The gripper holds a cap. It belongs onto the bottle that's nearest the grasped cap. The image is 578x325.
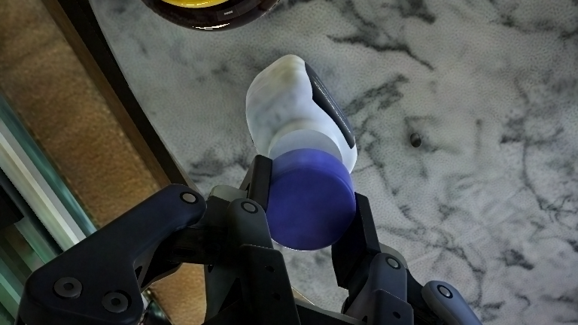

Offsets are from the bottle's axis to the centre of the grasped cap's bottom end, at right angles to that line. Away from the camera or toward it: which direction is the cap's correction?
Toward the camera.
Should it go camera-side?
Yes.
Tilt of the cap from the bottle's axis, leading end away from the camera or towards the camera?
towards
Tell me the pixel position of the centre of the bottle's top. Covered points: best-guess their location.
(305, 166)
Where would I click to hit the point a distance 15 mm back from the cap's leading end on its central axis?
(306, 211)
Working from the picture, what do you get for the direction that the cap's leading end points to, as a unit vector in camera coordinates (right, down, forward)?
[0.01, -0.46, 0.89]
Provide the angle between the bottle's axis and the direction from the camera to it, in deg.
21.4°
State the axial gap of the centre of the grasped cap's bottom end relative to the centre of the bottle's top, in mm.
24.2 mm
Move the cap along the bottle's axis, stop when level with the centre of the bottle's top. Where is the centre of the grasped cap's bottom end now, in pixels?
(304, 169)
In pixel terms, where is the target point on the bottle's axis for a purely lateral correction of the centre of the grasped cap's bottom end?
(306, 187)
